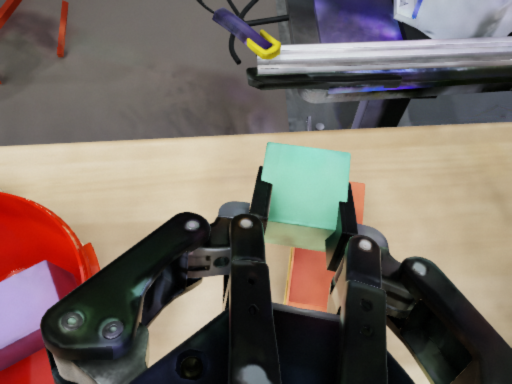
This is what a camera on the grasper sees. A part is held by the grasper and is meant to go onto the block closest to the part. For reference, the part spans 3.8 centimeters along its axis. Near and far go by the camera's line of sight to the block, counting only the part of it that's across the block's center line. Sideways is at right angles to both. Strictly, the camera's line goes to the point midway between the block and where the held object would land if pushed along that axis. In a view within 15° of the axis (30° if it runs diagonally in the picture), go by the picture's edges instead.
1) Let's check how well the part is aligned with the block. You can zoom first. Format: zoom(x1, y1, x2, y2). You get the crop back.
zoom(180, 70, 470, 360)
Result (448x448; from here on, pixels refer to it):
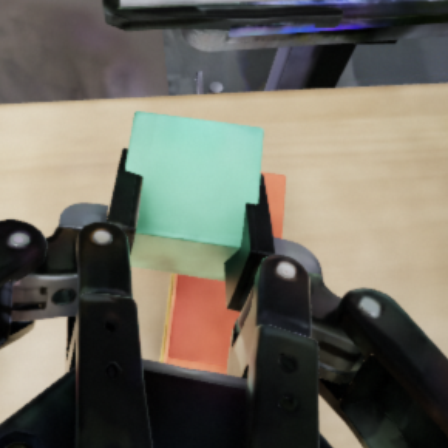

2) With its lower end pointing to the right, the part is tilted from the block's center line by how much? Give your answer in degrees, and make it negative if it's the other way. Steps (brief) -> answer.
Lower end at [176, 221]
30 mm back along its center line: [188, 188]
If it were straight, that would be at [184, 181]
The difference has a component of 5.9 px to the right
At about 3.53 px/mm, that's 5.9 / 3.53 = 1.7 mm
Its rear end leans asin(1.7 / 30) = 3° that way, so its lower end points to the left
Answer: -3

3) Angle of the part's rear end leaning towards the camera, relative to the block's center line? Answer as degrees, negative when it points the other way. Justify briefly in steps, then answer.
If it were straight, the part would be seen about 23° from end-on
It's seen about 19° from end-on
Its rear end leans 23 - 19 = 4° nearer to the camera, so its lower end points further from the camera
Answer: 4

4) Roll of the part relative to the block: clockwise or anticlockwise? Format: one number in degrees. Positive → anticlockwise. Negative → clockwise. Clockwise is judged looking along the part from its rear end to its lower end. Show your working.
Across its lower end, its midline runs from [121, 212] to [232, 229]
Matched to the block, that would run from [121, 211] to [232, 230]
So it's rolled about 1° anticlockwise
Answer: 1

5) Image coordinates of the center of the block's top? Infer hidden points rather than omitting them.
[231, 259]

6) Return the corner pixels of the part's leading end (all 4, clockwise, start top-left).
[129, 163], [236, 179], [227, 282], [113, 264]

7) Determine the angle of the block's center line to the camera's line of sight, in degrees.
21

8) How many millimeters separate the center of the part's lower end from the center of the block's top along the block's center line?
26.7 mm

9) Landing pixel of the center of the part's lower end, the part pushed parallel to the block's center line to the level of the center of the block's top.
[171, 248]

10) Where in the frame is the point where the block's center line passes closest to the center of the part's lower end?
[243, 233]
